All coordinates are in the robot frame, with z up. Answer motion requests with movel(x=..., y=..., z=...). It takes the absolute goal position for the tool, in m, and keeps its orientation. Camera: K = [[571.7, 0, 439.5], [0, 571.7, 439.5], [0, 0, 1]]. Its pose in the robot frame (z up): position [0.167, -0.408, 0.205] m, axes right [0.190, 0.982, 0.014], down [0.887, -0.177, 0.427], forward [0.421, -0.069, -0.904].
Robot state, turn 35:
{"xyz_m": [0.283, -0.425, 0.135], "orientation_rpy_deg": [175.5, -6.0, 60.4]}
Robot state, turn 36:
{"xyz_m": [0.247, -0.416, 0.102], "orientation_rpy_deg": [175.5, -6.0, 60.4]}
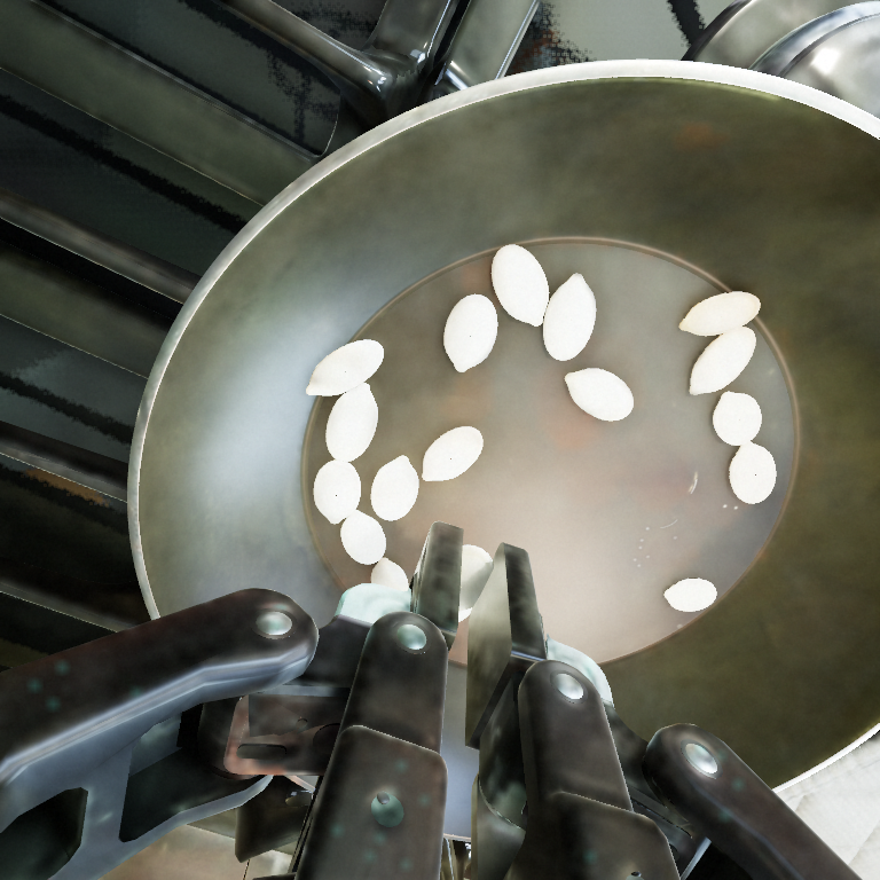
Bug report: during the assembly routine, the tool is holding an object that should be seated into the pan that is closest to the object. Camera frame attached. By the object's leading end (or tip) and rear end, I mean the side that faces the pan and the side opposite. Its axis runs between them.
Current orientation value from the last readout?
[175.5, -6.0, 60.4]
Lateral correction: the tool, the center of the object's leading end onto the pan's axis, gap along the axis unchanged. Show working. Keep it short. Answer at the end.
Now at [0.247, -0.416, 0.102]
Move by [0.008, 0.026, 0.000]
x: 0.247 + 0.008 = 0.255
y: -0.416 + 0.026 = -0.390
z: 0.102 + 0.000 = 0.102
Answer: movel(x=0.255, y=-0.390, z=0.102)
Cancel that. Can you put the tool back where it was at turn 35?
movel(x=0.283, y=-0.425, z=0.135)
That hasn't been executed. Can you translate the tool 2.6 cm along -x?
movel(x=0.221, y=-0.416, z=0.102)
